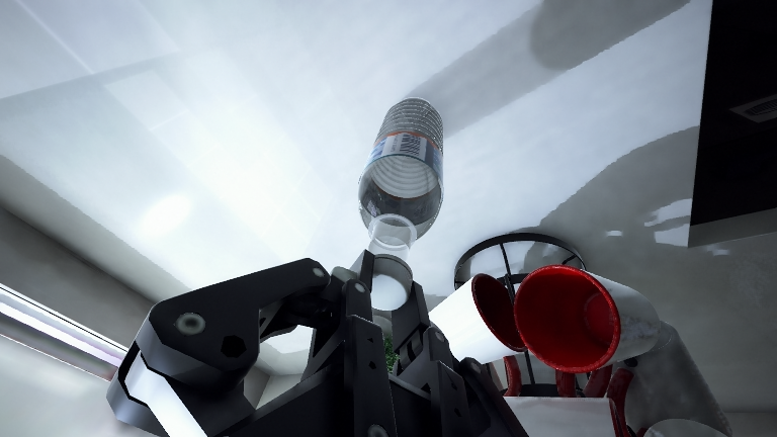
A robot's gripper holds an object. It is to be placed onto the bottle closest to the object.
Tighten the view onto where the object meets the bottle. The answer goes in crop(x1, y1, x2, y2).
crop(330, 160, 480, 310)
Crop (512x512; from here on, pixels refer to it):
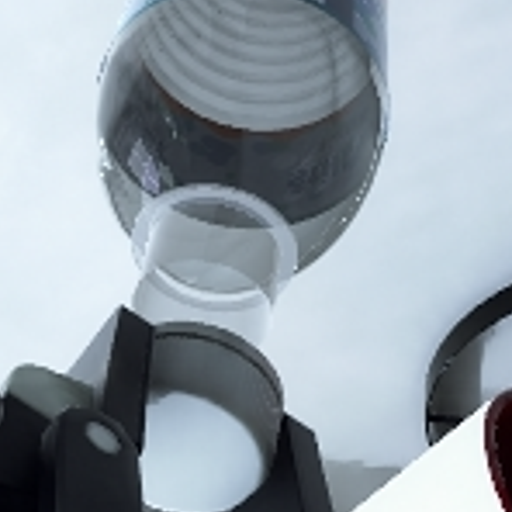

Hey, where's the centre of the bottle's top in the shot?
(213, 255)

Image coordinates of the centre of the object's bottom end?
(195, 390)

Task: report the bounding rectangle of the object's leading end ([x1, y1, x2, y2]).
[109, 320, 284, 454]

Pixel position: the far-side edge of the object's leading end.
(182, 451)

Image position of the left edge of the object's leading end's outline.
(109, 369)

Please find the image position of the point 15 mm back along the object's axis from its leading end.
(176, 455)

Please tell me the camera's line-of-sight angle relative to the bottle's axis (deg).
44 degrees

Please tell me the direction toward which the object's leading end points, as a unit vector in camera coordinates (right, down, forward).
[0.19, -0.52, 0.83]

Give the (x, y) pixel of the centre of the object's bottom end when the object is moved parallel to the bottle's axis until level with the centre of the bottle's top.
(218, 271)

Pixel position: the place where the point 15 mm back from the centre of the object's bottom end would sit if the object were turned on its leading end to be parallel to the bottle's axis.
(181, 464)

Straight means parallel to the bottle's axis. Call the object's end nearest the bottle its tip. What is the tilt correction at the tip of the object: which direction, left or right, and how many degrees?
Left, 4°

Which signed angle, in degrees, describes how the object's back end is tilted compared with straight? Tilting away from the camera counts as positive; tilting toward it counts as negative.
-7°

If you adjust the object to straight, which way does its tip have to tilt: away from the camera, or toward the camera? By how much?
Toward the camera, 7 degrees

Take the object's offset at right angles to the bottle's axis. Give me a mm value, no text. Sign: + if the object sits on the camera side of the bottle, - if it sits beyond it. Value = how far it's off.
-4.1
